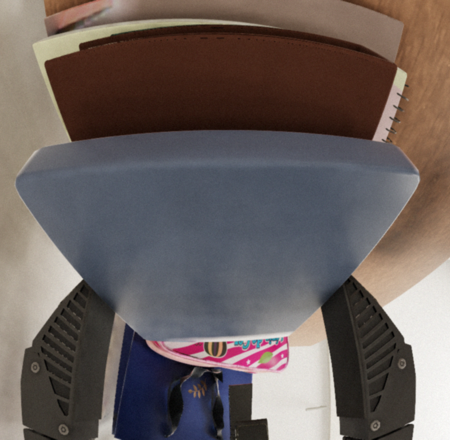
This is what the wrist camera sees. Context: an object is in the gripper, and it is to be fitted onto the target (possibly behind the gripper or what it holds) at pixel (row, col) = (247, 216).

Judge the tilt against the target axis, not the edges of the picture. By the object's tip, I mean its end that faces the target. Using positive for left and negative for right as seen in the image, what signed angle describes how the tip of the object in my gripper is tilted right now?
6°
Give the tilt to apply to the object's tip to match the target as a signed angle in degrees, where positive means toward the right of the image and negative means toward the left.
+6°
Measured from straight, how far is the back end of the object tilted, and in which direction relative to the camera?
2°, toward the camera
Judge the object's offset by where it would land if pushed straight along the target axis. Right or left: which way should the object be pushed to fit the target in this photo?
It should be pushed to the left.
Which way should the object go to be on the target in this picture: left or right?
left
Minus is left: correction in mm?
-2.6 mm
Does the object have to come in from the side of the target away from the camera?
No
